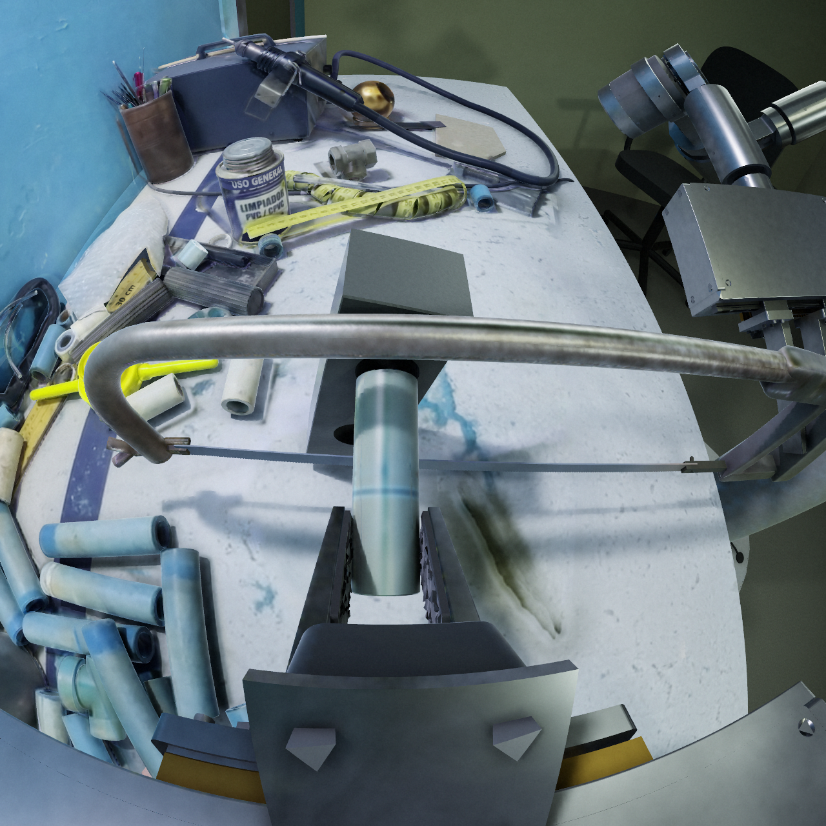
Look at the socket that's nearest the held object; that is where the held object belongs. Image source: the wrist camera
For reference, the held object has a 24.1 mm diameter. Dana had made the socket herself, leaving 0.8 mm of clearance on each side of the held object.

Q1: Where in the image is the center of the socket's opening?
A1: (387, 373)

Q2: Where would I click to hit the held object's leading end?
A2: (386, 381)

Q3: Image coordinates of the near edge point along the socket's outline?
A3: (387, 353)

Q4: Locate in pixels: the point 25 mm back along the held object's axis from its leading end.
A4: (386, 442)

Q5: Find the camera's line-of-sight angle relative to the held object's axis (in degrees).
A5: 66

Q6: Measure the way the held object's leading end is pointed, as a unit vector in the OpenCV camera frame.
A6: [-0.01, -0.94, 0.33]

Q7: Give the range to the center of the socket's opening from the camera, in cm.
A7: 16.2 cm

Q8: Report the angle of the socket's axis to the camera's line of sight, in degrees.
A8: 56

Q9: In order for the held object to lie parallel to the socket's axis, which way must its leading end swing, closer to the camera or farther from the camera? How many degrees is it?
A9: 9° farther

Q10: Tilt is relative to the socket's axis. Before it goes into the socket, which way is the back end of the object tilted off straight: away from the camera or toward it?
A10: The back end is tilted 9° away from the camera.
